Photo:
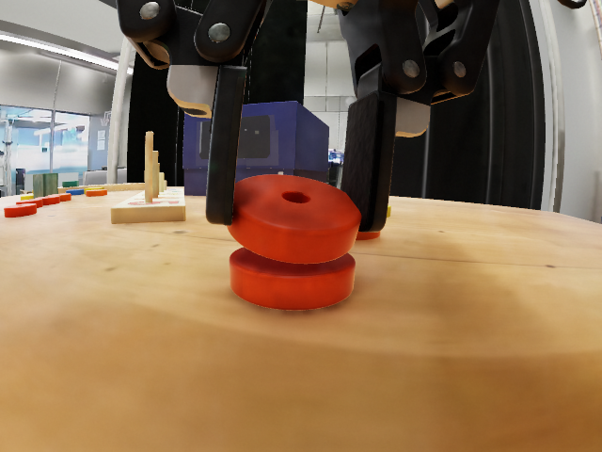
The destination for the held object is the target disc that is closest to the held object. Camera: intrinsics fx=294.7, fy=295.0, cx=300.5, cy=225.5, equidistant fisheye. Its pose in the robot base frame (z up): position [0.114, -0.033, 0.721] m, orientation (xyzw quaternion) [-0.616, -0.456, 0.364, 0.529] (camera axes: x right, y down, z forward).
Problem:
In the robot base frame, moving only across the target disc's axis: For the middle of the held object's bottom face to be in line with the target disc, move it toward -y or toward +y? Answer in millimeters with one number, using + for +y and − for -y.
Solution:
+0.9

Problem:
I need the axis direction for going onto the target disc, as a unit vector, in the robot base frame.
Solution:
[0.00, 0.00, -1.00]

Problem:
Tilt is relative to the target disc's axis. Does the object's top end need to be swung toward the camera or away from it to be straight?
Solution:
The top end needs to be swung away from the camera.

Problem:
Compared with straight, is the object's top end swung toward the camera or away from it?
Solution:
The top end is swung toward the camera.

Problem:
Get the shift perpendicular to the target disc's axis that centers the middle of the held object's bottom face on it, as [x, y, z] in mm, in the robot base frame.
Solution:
[-0.6, 0.9, 0.0]

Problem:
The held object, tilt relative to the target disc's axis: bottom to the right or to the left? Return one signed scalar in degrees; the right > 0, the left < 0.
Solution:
-7

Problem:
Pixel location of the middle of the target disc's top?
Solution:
x=292, y=255

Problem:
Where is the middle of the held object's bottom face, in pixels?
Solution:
x=291, y=226

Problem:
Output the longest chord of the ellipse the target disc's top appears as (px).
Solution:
126 px

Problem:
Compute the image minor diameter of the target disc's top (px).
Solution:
36 px

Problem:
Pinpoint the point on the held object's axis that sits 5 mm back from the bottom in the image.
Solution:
x=293, y=210

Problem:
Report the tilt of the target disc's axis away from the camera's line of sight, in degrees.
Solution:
74°

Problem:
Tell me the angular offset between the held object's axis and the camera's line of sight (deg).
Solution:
62°

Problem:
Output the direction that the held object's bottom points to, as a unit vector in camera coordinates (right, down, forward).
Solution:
[-0.16, 0.87, 0.47]

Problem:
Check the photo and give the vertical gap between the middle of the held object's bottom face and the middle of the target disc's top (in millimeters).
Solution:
8.7 mm

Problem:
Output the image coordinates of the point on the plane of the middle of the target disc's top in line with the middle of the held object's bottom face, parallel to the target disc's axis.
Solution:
x=290, y=256

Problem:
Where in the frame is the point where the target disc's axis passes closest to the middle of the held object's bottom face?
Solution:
x=293, y=226
